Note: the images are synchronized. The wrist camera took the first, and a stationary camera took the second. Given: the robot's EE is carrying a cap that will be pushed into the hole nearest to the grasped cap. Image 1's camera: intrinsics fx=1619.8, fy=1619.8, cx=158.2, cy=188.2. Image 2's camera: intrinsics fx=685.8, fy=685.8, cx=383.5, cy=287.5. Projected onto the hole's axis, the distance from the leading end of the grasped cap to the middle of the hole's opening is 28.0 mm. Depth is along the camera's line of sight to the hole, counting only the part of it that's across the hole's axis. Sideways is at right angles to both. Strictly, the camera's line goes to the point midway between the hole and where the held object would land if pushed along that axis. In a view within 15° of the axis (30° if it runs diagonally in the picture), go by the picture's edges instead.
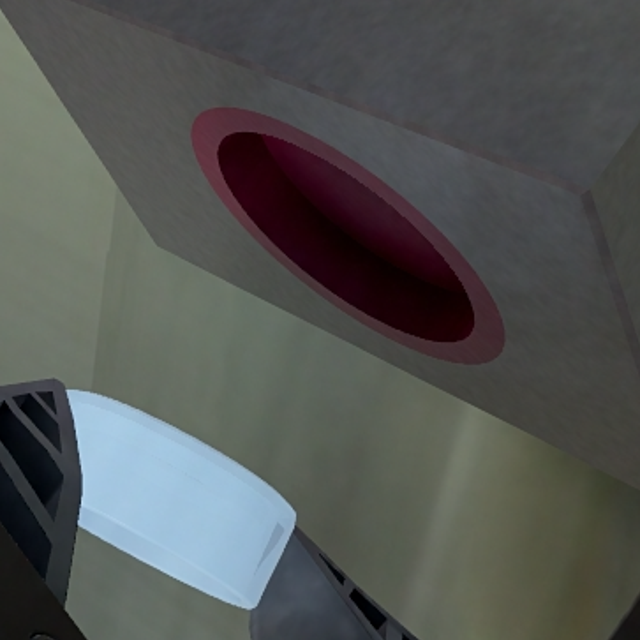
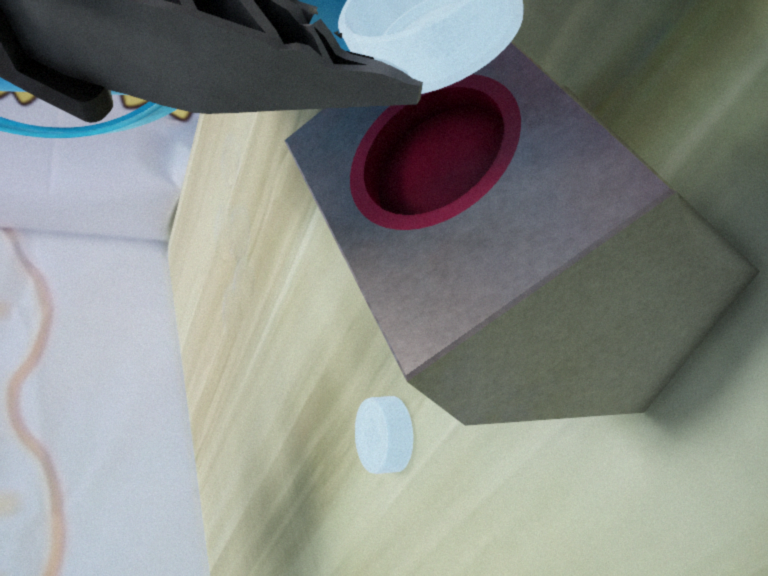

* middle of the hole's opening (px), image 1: (341, 240)
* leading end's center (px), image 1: (180, 450)
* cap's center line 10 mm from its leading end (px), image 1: (141, 525)
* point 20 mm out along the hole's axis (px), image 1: (237, 372)
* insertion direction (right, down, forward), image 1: [0.62, -0.73, 0.29]
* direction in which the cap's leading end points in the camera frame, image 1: [0.47, -0.84, 0.27]
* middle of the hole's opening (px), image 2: (430, 148)
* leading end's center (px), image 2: (443, 43)
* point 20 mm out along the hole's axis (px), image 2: (389, 92)
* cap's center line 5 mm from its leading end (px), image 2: (433, 20)
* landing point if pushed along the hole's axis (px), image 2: (496, 134)
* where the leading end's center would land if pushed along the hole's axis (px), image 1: (317, 276)
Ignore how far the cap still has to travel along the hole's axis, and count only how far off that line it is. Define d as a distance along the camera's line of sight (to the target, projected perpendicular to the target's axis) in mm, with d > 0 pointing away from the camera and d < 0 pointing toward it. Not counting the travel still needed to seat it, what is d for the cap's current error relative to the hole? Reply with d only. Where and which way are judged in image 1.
16.3
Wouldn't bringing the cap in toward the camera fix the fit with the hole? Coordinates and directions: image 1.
Yes
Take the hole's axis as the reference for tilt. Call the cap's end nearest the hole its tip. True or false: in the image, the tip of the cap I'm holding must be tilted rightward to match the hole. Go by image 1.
True
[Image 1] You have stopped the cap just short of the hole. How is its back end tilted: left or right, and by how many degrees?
Right, 10°
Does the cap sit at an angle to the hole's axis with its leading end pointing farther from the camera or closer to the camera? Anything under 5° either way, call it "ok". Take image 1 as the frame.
ok
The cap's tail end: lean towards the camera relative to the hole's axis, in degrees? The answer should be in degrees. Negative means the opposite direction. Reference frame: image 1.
-2
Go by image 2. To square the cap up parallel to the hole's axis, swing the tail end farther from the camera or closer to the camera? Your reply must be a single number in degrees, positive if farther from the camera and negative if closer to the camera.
-8
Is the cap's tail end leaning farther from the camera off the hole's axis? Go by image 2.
yes
